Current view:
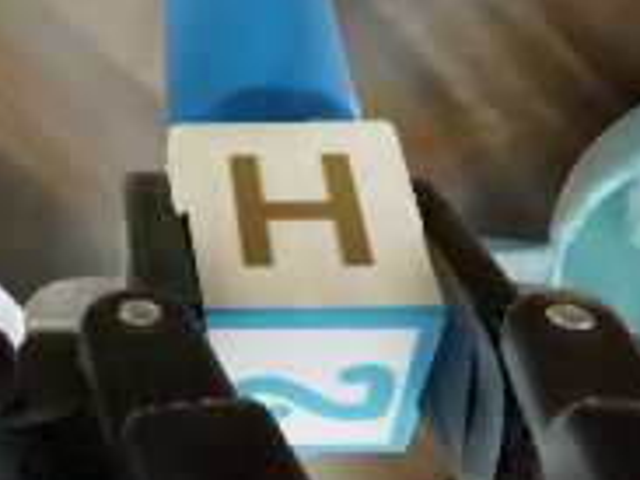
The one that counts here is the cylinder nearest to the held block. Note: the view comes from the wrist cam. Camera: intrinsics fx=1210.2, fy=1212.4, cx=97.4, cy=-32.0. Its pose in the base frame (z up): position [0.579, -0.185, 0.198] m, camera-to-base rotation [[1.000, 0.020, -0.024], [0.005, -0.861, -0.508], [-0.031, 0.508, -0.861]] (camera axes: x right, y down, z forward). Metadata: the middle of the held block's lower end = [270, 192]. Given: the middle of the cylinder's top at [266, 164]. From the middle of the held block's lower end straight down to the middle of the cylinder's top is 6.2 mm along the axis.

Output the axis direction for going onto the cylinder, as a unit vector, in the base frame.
[0.00, 0.00, -1.00]
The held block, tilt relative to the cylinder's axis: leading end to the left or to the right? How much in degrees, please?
1° left
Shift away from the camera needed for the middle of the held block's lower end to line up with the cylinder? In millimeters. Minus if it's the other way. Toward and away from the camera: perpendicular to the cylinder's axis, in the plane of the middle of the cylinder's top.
0.1
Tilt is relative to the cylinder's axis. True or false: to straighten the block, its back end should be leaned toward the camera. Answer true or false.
true
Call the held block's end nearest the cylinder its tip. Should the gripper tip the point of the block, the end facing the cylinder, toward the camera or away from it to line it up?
Away from it
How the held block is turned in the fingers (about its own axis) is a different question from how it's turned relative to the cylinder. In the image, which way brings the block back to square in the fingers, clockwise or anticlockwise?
clockwise
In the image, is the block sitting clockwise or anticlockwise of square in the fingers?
anticlockwise
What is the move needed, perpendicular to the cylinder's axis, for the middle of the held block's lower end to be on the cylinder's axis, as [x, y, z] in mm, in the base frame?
[0.1, -0.1, 0.0]
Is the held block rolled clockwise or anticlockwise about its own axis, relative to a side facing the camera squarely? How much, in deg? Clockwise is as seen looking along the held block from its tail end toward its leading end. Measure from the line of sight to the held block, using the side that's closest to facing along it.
11° clockwise
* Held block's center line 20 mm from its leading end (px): [290, 312]
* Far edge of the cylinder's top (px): [277, 239]
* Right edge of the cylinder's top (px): [368, 152]
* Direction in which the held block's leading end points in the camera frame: [-0.02, -0.62, 0.79]
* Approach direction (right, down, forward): [0.03, -0.51, 0.86]
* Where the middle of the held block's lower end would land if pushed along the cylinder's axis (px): [266, 164]
